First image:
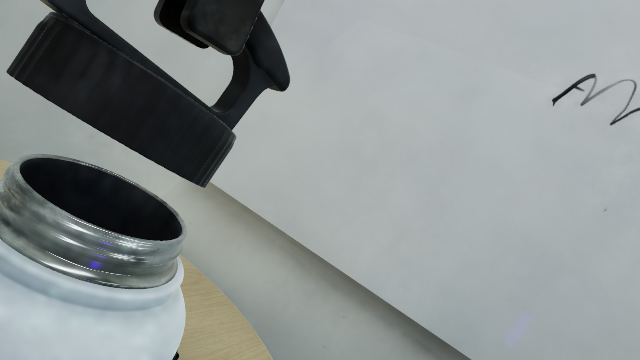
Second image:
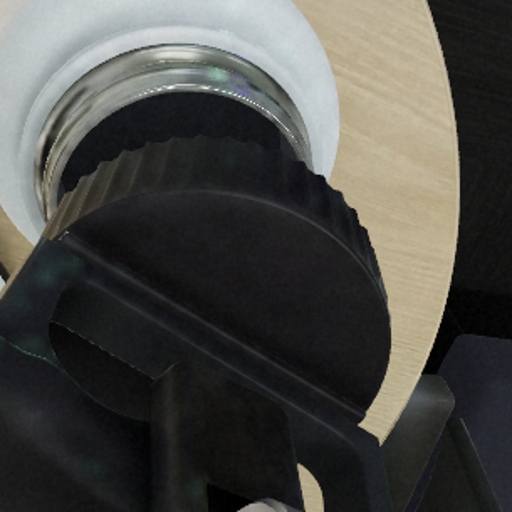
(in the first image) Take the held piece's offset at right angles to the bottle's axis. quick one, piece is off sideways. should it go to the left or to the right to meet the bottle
to the right

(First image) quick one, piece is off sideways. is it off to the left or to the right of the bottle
to the left

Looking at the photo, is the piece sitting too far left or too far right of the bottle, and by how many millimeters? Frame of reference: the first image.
Too far left, 8 mm

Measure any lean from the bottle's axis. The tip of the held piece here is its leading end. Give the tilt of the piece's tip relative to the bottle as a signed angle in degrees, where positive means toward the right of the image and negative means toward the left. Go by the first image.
-4.9°

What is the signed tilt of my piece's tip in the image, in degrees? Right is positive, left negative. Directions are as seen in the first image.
-4.9°

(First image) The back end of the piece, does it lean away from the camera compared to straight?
Yes

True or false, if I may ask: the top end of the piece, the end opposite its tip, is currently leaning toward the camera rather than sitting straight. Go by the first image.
False

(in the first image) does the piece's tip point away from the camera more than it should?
no
